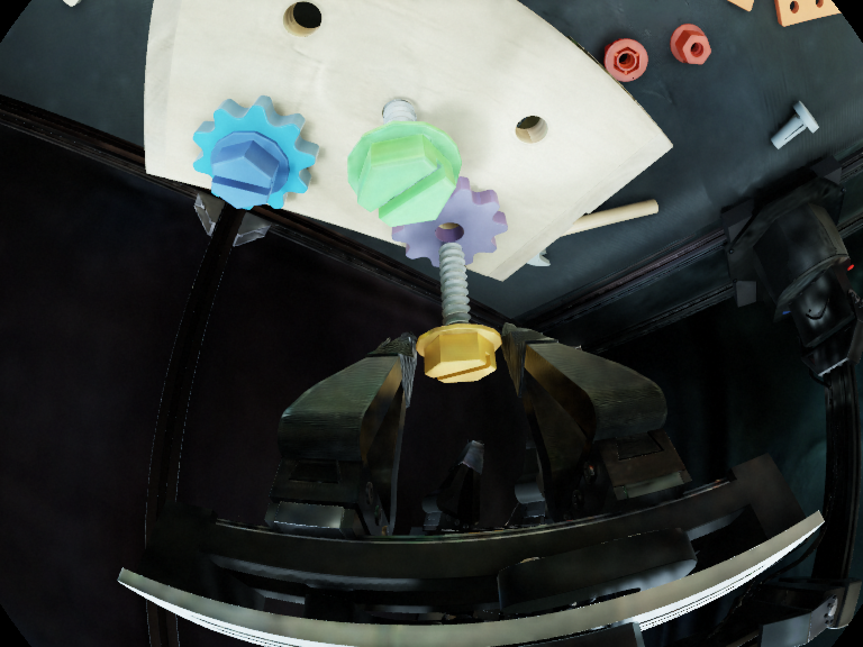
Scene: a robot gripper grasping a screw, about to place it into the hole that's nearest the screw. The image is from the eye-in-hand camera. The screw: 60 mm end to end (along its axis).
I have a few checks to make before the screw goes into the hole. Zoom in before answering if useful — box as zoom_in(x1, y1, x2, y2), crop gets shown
zoom_in(390, 210, 530, 350)
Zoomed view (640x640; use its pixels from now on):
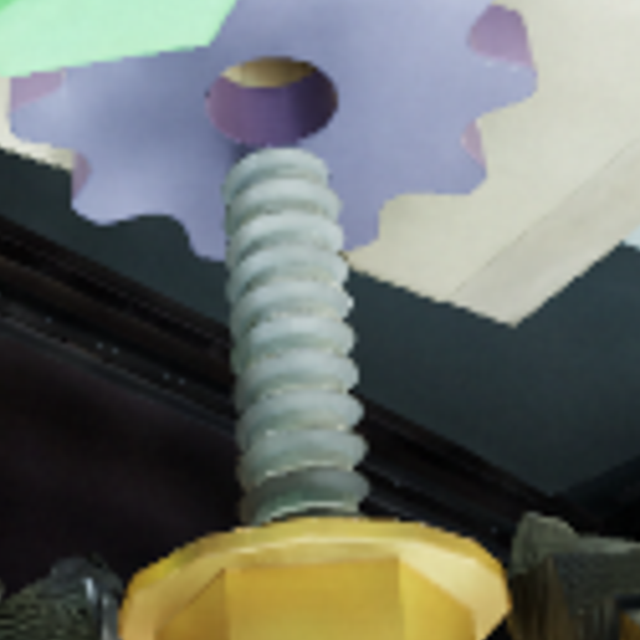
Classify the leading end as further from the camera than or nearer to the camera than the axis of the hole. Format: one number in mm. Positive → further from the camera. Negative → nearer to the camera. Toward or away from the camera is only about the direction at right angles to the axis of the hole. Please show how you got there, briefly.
Leading end at [275, 177], hole at [272, 103]
Gap along the axis ≈ 6.2 mm
Pushed straight in, it lands at [272, 132]
Its miss has a component of 28.3 px further from the camera
Scale that way ≈ 6.5 px/mm
Offset = 28.3 / 6.5 = 4.4 mm
=> 4.4
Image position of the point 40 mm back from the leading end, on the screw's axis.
[303, 531]
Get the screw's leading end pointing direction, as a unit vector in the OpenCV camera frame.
[-0.03, -0.89, 0.46]
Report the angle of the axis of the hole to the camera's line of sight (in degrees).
47°
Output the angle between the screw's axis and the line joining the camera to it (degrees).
51°
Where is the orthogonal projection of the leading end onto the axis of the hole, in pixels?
[275, 149]
